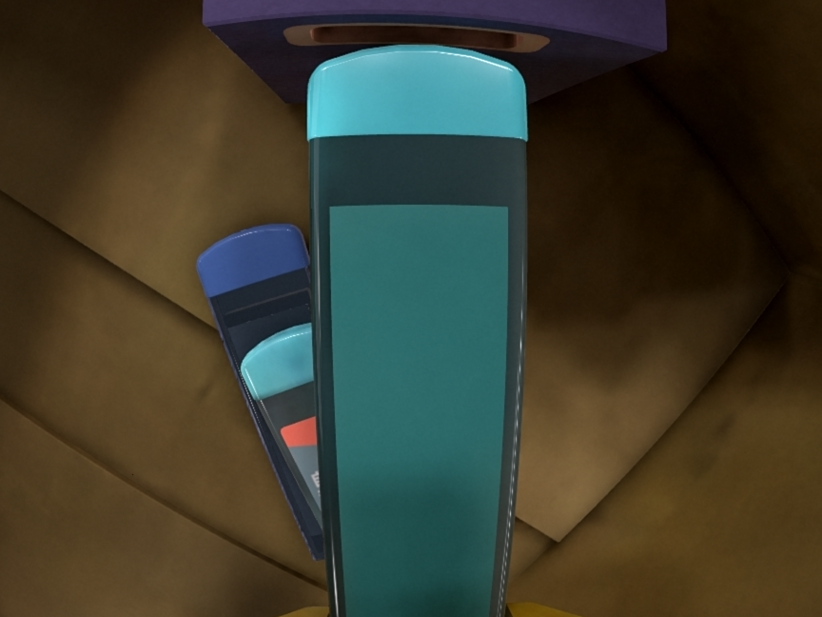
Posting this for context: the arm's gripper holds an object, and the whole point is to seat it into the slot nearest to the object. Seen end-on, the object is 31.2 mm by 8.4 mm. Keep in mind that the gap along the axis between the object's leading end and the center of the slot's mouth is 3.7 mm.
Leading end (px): (416, 52)
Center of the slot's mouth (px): (417, 34)
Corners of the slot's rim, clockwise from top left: (308, 27), (529, 35), (512, 49), (313, 43)
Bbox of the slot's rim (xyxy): [308, 27, 529, 49]
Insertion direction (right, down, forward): [0.00, -0.90, -0.44]
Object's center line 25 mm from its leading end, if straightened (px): (415, 210)
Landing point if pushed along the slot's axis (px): (416, 30)
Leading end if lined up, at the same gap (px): (417, 56)

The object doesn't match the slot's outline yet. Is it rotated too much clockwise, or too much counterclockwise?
It's rotated too much counterclockwise.

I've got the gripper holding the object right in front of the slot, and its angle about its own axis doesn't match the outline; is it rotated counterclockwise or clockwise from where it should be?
It's rotated 4° counterclockwise from where it should be.

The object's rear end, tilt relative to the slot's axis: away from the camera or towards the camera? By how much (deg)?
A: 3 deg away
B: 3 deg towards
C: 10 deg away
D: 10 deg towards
D

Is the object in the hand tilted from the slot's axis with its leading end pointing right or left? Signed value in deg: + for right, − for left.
-1

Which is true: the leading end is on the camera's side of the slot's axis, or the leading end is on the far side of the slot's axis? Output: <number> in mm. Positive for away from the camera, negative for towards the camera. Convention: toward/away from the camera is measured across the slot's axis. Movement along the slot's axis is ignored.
-2.6
